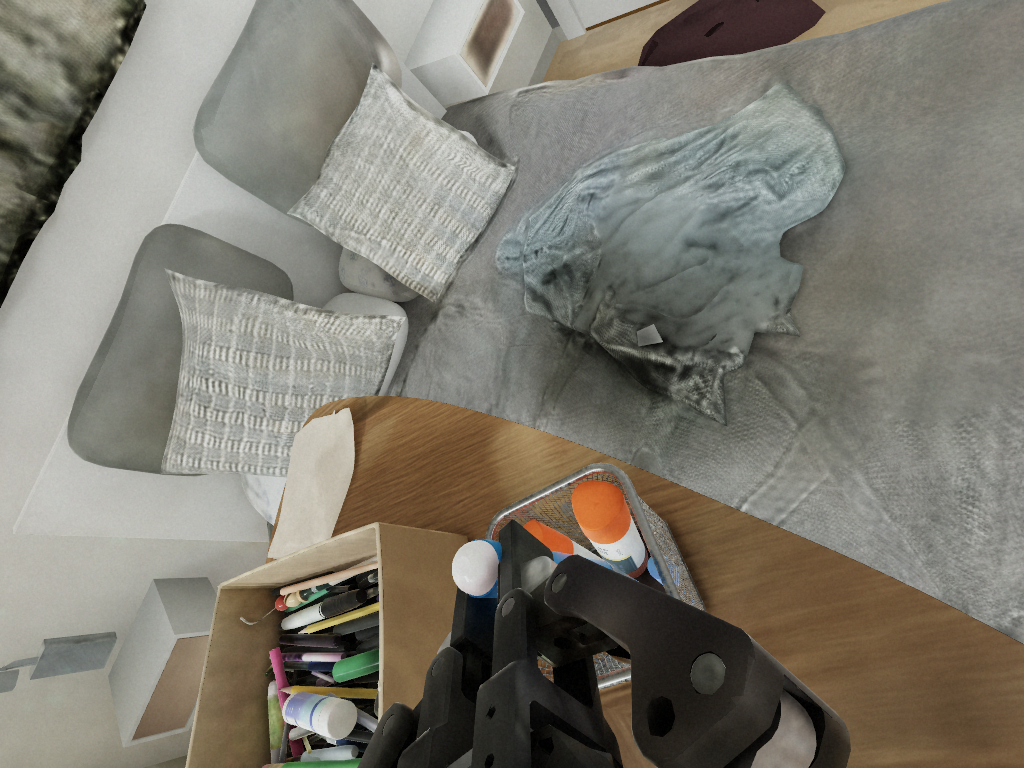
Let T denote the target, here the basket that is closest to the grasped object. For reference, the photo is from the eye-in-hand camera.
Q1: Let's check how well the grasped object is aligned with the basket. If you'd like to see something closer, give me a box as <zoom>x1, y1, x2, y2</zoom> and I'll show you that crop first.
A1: <zoom>400, 258, 910, 768</zoom>
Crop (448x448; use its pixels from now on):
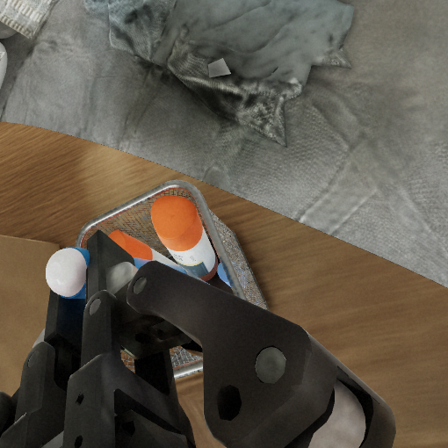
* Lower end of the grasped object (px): [174, 281]
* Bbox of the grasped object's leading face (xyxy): [161, 264, 189, 298]
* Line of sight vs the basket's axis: 28°
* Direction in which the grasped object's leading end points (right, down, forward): [0.56, 0.36, 0.75]
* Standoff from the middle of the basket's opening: 2.7 mm
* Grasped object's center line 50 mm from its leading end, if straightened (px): [130, 278]
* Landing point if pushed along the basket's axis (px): [176, 281]
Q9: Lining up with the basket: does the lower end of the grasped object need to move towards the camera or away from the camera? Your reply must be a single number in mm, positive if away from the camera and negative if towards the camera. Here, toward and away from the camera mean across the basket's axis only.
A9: 17.1
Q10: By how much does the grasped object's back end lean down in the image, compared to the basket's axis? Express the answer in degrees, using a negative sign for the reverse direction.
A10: -1
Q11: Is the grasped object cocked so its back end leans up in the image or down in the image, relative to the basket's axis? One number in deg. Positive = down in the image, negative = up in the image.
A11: -1
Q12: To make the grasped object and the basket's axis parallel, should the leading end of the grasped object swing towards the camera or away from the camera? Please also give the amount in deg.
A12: 0°
